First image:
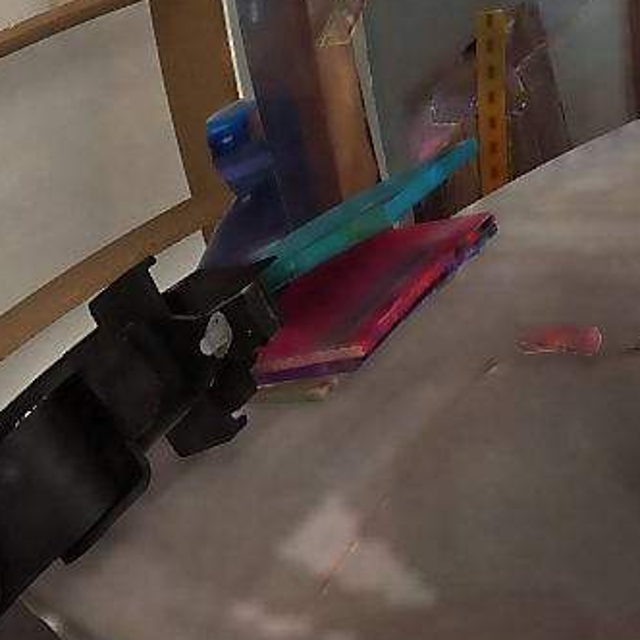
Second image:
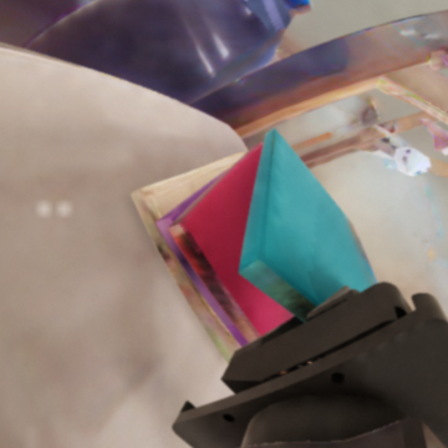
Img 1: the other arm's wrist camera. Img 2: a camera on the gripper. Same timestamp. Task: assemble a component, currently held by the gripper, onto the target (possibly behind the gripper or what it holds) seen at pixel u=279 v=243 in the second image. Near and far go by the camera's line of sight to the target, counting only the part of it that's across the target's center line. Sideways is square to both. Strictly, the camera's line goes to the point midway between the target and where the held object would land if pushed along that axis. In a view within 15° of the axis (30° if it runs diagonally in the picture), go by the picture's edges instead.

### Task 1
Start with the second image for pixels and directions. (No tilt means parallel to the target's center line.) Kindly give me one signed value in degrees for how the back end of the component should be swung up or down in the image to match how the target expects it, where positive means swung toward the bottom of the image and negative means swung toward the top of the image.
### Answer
+14°

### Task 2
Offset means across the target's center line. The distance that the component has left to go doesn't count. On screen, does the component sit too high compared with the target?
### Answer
No

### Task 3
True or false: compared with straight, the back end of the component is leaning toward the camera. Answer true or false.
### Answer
true
